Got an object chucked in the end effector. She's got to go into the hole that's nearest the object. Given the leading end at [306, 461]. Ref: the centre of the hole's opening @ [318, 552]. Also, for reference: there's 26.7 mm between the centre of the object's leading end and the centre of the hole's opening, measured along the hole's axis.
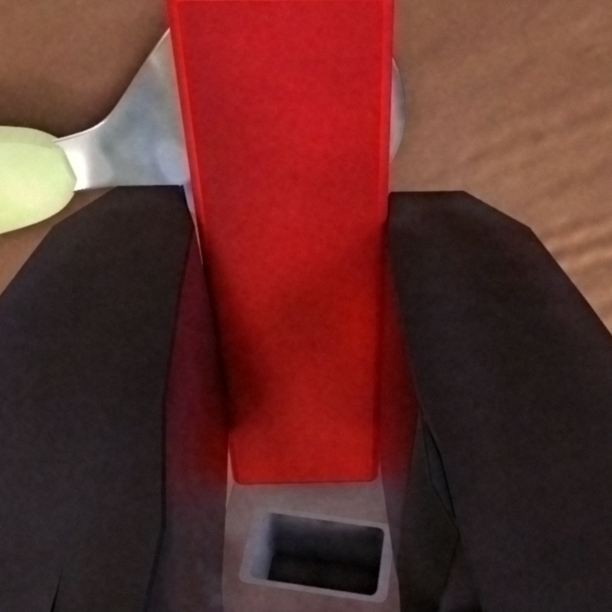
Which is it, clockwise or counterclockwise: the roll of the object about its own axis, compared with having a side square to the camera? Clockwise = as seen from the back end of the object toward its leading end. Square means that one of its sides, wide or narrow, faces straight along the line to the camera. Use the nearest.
clockwise

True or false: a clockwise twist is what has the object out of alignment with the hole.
False

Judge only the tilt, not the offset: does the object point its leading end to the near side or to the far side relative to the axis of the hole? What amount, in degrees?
near side, 17°

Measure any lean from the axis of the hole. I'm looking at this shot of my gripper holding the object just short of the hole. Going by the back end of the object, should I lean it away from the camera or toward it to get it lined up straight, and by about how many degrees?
Toward the camera, 17°
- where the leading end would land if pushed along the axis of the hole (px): [314, 551]
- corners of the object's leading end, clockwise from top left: [239, 440], [374, 437], [378, 485], [232, 488]

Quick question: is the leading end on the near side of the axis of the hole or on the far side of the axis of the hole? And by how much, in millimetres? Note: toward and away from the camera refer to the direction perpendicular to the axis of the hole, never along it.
far side, 0.3 mm
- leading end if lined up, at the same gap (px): [311, 463]
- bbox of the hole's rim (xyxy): [248, 511, 385, 596]
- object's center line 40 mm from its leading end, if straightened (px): [280, 175]
